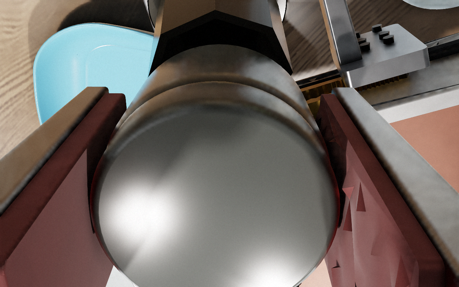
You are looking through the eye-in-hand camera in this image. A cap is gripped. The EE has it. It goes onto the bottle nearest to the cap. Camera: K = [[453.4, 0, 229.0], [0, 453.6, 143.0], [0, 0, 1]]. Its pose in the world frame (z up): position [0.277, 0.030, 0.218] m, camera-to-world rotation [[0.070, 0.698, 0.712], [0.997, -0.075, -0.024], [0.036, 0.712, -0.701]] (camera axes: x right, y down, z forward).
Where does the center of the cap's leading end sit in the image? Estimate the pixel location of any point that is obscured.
(220, 134)
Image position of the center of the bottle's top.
(220, 76)
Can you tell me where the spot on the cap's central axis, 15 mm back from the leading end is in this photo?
(217, 175)
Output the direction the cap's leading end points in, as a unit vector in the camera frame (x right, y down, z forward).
[0.01, -0.40, 0.92]
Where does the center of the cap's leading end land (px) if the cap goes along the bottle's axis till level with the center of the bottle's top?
(219, 101)
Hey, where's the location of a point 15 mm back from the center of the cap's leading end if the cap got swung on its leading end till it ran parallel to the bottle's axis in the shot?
(222, 204)
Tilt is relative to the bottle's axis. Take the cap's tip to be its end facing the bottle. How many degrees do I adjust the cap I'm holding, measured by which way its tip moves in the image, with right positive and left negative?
-2.2°
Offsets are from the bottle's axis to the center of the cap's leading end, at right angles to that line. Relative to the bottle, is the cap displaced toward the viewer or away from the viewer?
Away from the viewer
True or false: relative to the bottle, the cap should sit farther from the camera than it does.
False
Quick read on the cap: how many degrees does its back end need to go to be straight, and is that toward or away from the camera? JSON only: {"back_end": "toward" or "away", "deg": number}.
{"back_end": "away", "deg": 21.8}
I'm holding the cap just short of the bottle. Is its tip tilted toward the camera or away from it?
Away from the camera.
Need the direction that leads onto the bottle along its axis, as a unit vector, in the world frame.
[0.00, 0.00, -1.00]
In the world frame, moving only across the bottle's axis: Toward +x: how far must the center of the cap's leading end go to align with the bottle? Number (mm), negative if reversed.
-5.8
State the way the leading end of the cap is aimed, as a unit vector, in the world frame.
[0.37, 0.02, -0.93]
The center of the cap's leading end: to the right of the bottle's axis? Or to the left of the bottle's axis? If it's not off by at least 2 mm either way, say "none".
none
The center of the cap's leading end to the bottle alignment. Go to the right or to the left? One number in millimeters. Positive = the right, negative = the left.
0.3
